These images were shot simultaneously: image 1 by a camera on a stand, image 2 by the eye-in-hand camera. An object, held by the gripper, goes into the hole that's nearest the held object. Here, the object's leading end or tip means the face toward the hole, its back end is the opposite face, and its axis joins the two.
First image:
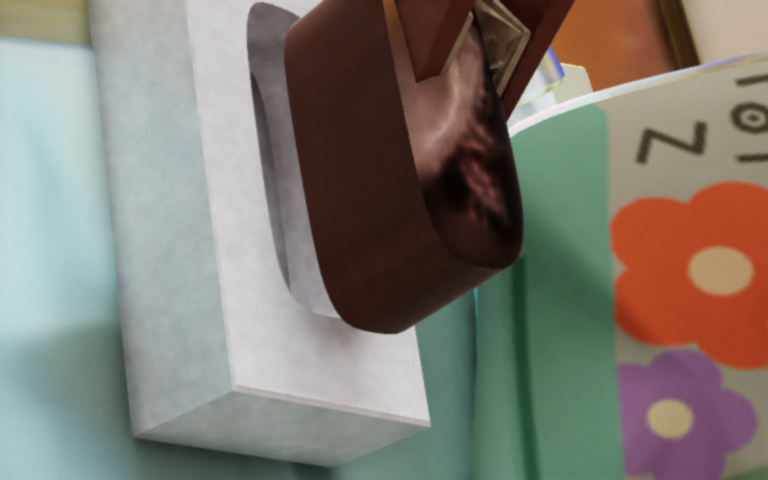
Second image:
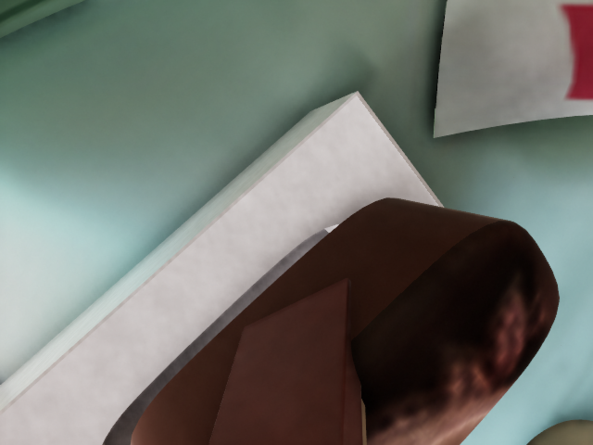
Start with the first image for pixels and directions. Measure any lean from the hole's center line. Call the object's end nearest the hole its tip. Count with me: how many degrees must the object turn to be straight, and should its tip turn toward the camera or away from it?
5 degrees, toward the camera.
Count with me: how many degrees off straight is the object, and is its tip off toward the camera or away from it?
5 degrees, away from the camera.
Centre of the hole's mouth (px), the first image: [302, 156]
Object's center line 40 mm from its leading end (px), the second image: [392, 429]
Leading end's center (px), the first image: [347, 174]
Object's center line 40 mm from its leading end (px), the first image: [460, 92]
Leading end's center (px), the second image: [294, 342]
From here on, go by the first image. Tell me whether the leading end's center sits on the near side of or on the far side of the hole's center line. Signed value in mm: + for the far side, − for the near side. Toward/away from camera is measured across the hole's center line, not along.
-3.4
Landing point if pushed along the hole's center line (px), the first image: [312, 192]
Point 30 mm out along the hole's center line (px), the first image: [395, 104]
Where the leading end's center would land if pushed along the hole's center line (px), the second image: [279, 331]
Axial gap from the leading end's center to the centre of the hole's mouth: 11.3 mm
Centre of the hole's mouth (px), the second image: [255, 364]
